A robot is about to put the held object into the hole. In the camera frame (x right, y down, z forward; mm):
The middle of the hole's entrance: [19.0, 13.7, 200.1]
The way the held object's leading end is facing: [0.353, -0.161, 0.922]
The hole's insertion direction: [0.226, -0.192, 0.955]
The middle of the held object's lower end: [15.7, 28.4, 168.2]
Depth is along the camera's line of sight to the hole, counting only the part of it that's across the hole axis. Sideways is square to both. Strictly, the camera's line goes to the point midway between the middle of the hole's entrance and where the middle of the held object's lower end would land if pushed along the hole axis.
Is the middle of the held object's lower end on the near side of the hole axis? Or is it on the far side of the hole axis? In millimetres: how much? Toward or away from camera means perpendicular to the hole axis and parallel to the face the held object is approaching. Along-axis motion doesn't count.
far side, 6 mm
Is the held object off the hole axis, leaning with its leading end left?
no
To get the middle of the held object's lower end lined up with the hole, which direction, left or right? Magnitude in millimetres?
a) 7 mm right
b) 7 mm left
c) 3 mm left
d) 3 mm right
b
